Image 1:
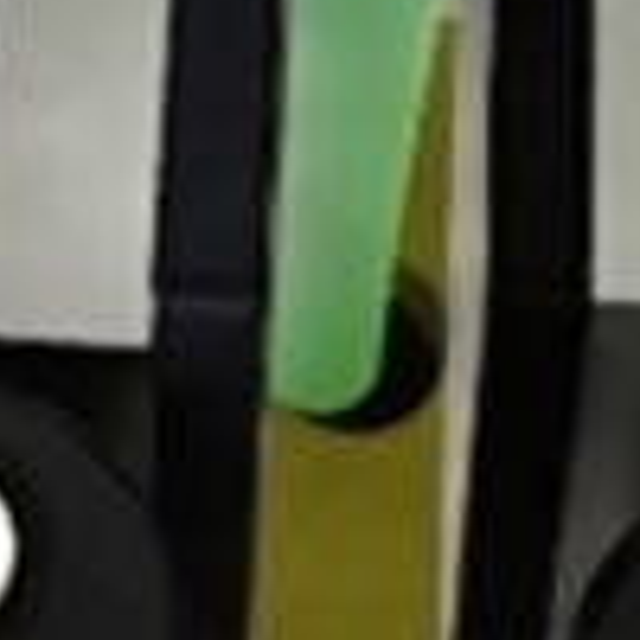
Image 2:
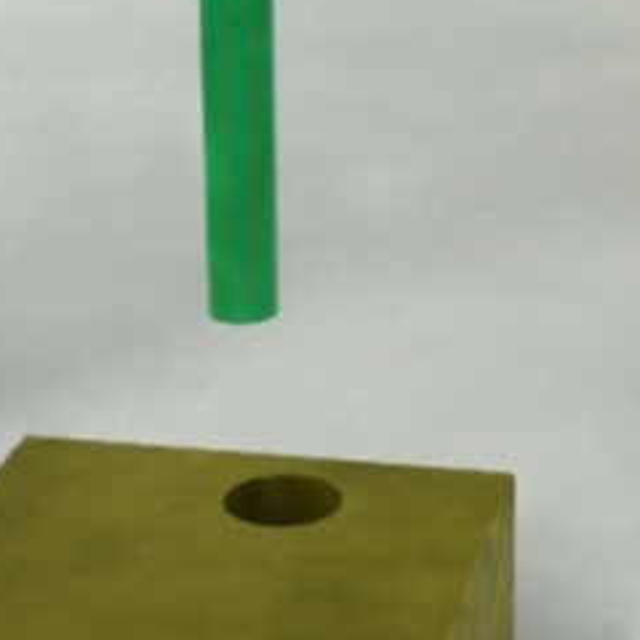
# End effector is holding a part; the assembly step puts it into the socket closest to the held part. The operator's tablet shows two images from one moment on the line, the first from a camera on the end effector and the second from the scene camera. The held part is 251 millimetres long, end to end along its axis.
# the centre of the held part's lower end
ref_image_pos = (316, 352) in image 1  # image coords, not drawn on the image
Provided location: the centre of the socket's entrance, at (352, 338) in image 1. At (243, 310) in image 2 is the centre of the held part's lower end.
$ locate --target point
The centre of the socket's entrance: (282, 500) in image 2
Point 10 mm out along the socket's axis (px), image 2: (281, 413)
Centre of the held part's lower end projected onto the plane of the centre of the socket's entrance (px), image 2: (248, 489)
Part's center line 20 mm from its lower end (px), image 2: (238, 126)

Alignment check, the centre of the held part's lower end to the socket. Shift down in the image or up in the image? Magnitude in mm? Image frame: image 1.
4 mm up

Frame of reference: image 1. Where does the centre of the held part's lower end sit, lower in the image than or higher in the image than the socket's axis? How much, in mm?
4 mm lower
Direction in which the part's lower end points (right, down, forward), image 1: [0.06, 0.37, 0.93]

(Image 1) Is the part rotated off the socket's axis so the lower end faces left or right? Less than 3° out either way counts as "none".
none

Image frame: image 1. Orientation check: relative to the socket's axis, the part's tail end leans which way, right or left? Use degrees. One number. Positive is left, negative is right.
-1
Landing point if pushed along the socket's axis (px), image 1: (313, 396)
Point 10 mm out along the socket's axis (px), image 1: (355, 316)

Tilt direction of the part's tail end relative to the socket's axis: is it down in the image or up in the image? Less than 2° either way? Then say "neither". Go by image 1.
neither
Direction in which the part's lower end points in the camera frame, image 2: [0.03, 0.93, 0.37]
